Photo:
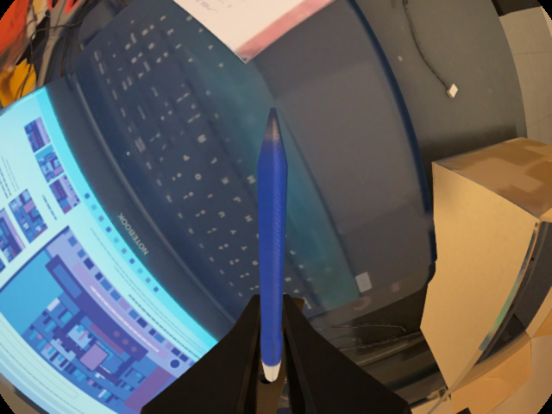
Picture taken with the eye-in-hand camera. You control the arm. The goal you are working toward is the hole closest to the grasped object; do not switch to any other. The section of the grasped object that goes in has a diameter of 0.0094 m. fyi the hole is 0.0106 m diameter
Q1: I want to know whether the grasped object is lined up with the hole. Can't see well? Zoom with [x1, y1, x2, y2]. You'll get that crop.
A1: [220, 310, 320, 410]
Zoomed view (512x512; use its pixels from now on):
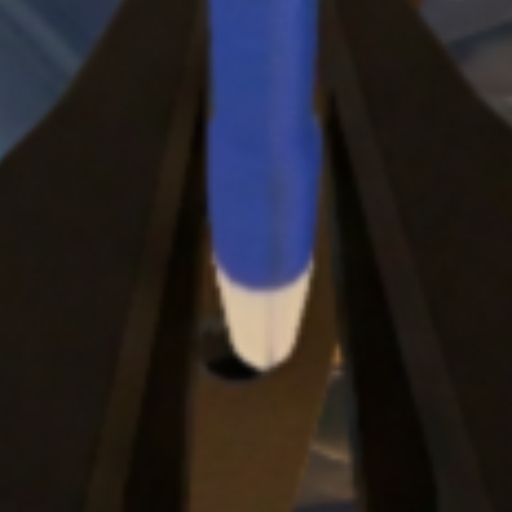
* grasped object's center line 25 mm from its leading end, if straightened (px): (276, 286)
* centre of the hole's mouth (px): (235, 349)
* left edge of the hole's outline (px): (198, 343)
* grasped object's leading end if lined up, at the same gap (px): (236, 348)
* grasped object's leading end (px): (263, 360)
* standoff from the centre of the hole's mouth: 0.3 mm
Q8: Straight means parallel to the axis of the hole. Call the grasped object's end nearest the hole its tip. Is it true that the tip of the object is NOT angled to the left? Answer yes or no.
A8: yes
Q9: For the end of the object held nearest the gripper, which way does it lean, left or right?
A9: left
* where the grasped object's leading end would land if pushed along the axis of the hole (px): (263, 361)
